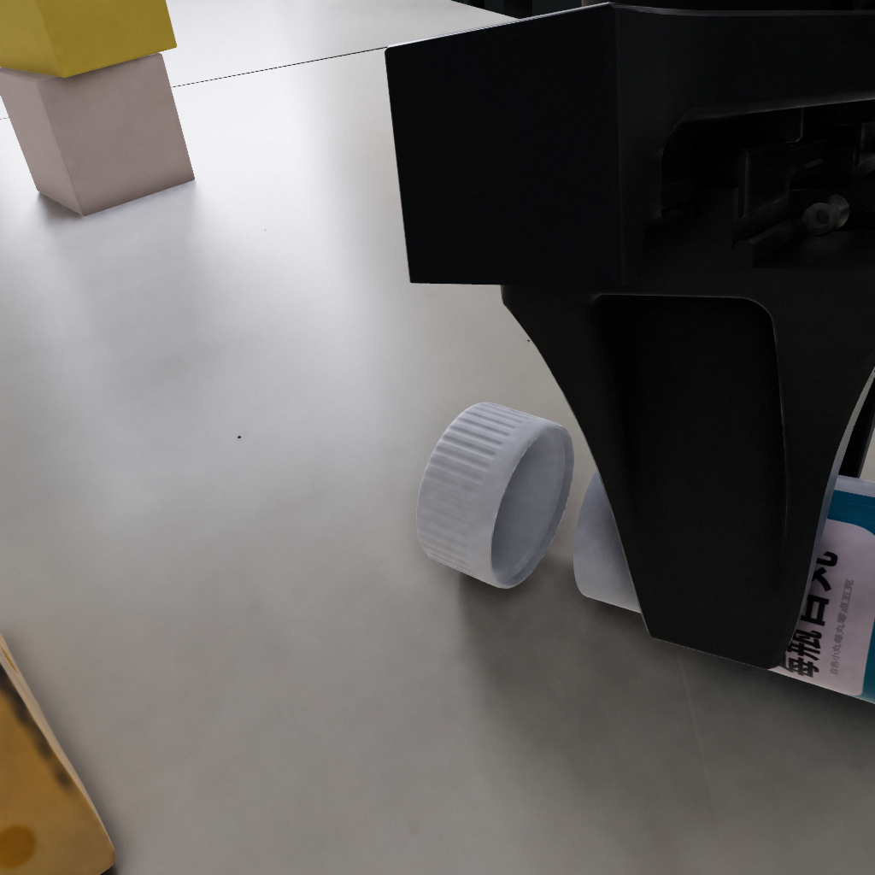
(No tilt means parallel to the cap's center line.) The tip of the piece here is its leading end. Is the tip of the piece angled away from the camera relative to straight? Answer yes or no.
yes
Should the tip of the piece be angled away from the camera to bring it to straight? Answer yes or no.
no
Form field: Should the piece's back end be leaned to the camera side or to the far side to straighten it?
The back end should be leaned 4° to the far side.
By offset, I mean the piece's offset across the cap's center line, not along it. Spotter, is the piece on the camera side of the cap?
No
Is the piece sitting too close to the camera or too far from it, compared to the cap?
Too far
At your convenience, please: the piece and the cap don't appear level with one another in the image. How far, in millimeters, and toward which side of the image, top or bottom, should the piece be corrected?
Toward the bottom, 2.1 mm
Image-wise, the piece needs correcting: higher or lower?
Lower
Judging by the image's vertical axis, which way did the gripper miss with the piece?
Up
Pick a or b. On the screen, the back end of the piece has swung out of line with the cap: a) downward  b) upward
b
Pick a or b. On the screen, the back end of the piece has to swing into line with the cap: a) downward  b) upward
a
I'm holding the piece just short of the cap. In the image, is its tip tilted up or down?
Down
